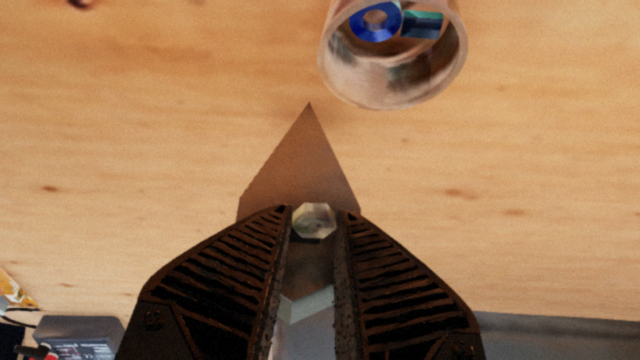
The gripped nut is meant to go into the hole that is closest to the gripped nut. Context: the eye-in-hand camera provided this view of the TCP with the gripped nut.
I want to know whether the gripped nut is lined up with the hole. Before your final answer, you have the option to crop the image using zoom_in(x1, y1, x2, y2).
zoom_in(250, 150, 380, 280)
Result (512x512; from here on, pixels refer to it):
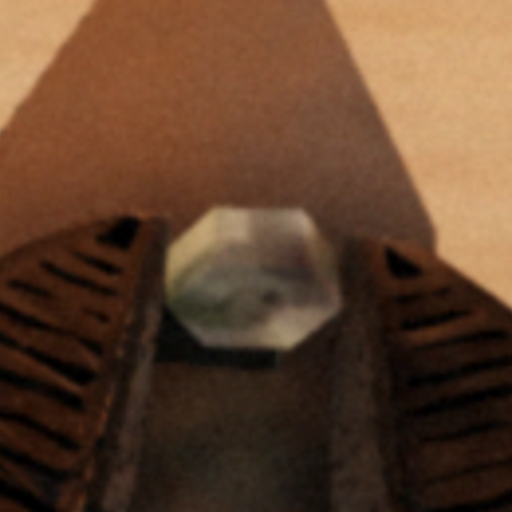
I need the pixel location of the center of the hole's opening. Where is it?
(189, 326)
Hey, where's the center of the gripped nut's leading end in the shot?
(246, 319)
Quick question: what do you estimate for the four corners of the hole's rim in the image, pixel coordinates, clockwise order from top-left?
(101, 281), (284, 297), (280, 371), (92, 356)
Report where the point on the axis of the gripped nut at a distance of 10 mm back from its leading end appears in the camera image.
(258, 246)
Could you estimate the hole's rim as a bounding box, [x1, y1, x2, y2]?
[92, 281, 284, 371]
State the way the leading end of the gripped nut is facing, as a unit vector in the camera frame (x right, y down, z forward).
[-0.10, 0.61, 0.78]
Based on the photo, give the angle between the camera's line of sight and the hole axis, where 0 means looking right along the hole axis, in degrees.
30
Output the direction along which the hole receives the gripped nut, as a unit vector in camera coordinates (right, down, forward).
[-0.09, 0.58, 0.81]
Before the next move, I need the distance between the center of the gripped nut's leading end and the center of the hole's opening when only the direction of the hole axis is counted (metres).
0.006
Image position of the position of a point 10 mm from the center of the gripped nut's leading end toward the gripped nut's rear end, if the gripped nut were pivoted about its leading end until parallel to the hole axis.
(256, 250)
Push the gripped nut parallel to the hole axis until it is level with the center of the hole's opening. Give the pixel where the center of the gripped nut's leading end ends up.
(241, 354)
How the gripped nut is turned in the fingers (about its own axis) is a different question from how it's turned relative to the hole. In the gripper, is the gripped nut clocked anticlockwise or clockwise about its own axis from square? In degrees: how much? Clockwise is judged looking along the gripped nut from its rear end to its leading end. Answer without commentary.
6° anticlockwise
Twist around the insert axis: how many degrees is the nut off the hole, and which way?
5°, counterclockwise
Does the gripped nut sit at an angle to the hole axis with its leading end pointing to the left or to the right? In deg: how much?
0°
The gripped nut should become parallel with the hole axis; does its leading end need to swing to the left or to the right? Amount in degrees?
0°
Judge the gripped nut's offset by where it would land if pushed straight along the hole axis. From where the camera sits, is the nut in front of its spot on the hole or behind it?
in front
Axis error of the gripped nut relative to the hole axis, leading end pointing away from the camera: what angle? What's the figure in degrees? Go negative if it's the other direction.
-2
